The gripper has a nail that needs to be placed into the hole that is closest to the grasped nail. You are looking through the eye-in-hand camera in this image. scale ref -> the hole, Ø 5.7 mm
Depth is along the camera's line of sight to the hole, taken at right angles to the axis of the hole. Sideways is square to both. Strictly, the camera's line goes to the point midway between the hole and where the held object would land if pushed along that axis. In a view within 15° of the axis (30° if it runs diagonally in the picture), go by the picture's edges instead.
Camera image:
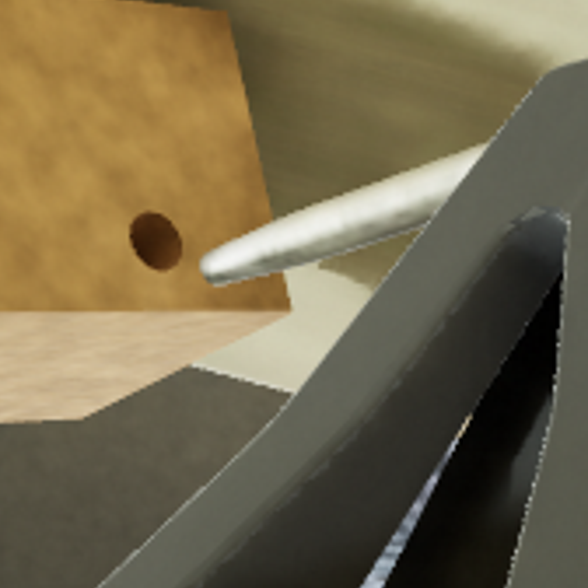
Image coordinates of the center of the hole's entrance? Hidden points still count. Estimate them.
(156, 241)
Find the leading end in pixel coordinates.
(214, 268)
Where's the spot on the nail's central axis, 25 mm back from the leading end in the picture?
(411, 200)
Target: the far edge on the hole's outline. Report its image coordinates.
(177, 229)
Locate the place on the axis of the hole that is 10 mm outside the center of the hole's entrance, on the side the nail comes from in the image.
(222, 202)
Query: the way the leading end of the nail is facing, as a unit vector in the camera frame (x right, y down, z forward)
[-0.63, 0.23, 0.74]
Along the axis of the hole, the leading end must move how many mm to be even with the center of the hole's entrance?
1.9 mm
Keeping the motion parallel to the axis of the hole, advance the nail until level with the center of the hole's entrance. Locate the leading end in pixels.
(201, 275)
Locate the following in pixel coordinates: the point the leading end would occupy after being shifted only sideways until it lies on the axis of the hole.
(168, 234)
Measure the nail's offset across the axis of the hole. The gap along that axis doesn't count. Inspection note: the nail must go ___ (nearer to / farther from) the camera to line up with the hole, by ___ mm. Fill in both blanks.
Nearer to, 2.8 mm
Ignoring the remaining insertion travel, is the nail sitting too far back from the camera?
Yes.
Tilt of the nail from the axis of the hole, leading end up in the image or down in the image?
Up
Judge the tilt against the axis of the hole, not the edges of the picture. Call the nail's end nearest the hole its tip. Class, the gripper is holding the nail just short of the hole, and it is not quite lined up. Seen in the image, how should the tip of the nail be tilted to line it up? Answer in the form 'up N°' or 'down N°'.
down 7°
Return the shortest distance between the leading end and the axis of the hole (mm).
5.5 mm
